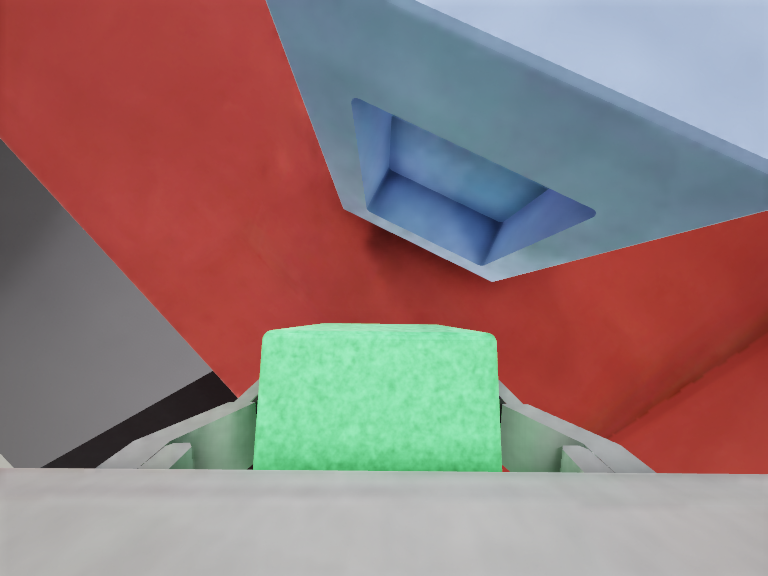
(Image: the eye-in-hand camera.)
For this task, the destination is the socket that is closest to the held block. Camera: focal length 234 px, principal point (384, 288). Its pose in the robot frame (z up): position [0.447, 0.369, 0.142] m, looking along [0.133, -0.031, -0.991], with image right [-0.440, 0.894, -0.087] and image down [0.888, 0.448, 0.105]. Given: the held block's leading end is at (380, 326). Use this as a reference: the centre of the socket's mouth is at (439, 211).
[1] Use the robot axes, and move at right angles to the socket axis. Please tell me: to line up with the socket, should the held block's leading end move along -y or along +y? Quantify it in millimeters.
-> 0 mm
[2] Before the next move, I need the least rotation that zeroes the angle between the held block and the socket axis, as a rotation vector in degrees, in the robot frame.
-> [6, 1, -25]
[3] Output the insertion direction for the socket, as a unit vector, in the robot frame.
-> [-0.97, 0.00, -0.22]
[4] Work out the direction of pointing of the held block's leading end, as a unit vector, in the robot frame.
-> [-0.87, -0.44, -0.22]
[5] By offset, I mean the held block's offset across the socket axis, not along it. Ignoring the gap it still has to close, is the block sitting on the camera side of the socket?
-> No
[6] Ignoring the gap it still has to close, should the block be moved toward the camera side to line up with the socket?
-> Yes
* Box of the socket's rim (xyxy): [349, 94, 602, 266]
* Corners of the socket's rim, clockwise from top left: (349, 94), (602, 213), (481, 266), (366, 210)
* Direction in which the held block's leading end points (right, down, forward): [0.01, -0.99, 0.12]
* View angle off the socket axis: 63 deg
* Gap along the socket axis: 43 mm
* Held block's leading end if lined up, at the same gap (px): (381, 328)
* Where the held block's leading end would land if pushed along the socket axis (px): (432, 222)
